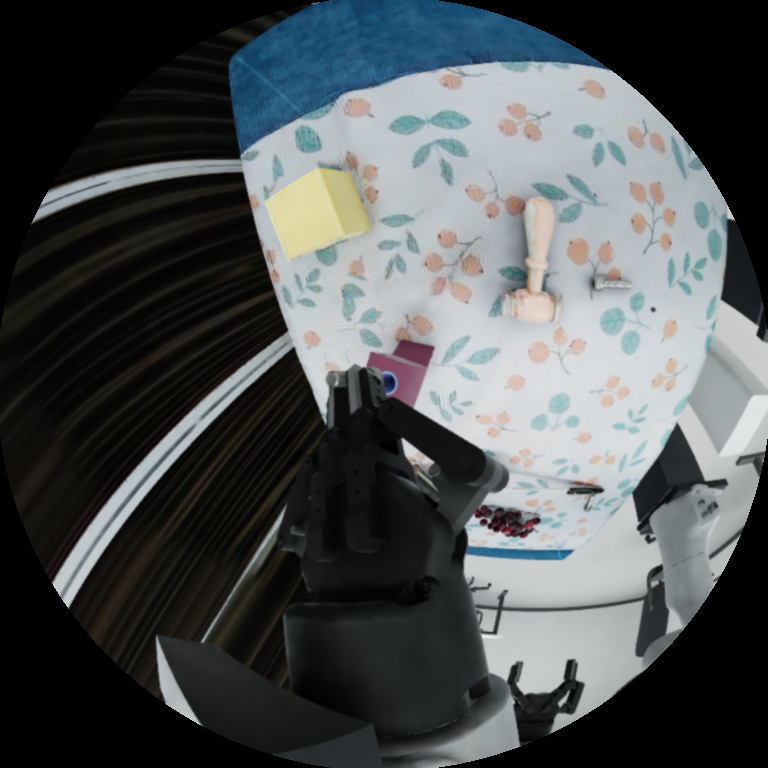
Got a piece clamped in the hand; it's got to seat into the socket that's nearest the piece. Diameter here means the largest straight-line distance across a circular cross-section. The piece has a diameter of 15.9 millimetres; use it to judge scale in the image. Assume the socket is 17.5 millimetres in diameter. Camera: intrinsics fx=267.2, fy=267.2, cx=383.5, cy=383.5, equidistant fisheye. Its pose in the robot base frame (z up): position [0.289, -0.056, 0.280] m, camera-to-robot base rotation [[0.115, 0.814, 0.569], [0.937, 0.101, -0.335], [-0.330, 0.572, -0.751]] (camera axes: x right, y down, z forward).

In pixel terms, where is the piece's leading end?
(374,378)
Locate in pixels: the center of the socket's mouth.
(386,383)
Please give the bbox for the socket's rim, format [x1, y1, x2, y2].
[377, 373, 395, 393]
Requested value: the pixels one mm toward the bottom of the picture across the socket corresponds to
1.1
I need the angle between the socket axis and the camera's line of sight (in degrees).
23
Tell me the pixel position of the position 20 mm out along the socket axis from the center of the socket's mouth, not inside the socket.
(376,384)
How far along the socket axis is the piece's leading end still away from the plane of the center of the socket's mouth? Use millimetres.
42.7 mm
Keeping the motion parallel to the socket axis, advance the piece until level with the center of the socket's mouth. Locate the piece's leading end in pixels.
(395,376)
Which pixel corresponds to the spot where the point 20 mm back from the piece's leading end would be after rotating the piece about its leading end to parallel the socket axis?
(361,379)
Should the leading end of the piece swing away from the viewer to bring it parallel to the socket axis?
yes
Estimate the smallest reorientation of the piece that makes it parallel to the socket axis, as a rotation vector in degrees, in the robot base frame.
[-4, 0, -3]
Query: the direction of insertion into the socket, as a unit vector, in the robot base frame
[0.53, 0.06, -0.85]
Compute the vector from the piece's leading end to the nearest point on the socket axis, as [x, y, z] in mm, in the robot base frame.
[5.9, -8.0, 3.1]
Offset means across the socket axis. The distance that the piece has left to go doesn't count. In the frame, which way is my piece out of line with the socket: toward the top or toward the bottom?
top
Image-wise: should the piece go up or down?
Down
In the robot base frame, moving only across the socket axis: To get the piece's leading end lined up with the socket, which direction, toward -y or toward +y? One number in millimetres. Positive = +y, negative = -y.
-8.0
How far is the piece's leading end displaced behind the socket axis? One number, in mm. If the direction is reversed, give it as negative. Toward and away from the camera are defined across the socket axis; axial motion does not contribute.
-9.1
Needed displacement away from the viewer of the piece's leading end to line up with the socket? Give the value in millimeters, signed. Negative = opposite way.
9.1
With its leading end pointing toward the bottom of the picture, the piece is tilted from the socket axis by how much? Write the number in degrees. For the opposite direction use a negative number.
1
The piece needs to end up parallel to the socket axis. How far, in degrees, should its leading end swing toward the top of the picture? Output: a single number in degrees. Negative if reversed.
1
